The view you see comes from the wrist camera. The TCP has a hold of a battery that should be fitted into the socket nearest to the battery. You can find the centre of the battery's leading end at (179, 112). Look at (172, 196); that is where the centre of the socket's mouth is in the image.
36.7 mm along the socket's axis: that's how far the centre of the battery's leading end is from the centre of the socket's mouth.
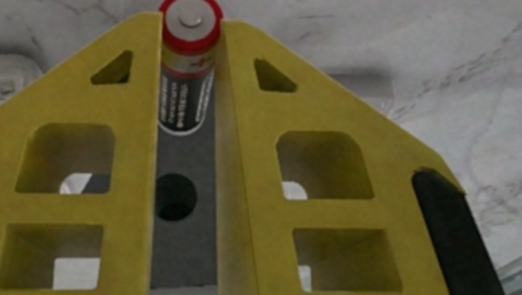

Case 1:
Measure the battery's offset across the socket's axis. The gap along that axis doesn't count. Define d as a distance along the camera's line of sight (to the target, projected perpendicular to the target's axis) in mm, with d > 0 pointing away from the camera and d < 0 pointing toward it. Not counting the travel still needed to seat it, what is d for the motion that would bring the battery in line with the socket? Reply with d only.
-6.4
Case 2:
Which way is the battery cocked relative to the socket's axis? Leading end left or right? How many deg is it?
3° left
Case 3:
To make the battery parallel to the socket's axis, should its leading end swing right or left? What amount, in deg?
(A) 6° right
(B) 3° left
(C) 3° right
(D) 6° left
C
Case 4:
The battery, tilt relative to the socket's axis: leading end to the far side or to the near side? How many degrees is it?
5° to the far side
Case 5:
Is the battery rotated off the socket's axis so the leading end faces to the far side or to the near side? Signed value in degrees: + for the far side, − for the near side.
5
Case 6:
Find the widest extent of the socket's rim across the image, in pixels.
49
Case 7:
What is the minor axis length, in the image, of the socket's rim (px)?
48
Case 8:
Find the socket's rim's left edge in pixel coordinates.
(148, 199)
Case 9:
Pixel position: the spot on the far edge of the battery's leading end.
(177, 89)
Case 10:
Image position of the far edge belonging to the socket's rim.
(170, 173)
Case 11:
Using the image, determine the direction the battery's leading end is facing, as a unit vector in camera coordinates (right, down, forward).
[-0.05, 0.44, 0.90]
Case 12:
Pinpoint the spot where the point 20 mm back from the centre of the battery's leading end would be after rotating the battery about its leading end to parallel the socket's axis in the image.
(176, 68)
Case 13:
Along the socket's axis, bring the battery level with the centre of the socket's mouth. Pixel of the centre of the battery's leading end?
(183, 170)
